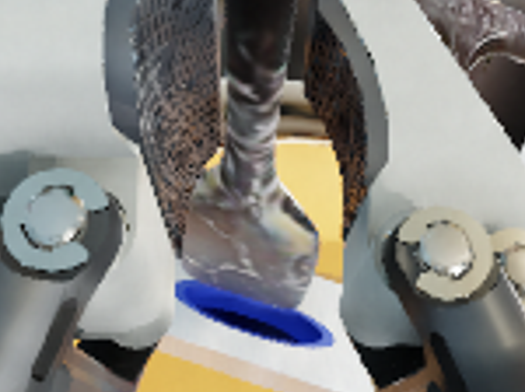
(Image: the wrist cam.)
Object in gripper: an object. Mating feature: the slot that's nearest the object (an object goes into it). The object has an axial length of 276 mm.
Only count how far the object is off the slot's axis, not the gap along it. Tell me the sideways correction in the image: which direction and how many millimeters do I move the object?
Right, 4.2 mm
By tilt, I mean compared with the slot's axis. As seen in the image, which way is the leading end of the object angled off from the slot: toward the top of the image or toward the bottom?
bottom
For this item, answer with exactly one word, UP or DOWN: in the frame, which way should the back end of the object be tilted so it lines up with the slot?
DOWN
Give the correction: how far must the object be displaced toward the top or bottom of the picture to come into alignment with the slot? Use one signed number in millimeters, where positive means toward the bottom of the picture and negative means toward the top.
+5.2 mm
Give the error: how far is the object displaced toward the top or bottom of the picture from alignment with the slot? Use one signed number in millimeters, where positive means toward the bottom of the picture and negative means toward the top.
-5.2 mm
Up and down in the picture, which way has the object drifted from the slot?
Up
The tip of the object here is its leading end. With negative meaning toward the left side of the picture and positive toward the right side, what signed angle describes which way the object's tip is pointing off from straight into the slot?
+2°
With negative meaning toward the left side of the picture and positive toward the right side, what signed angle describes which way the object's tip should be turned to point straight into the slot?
-2°
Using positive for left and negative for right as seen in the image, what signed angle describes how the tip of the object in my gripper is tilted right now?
-2°
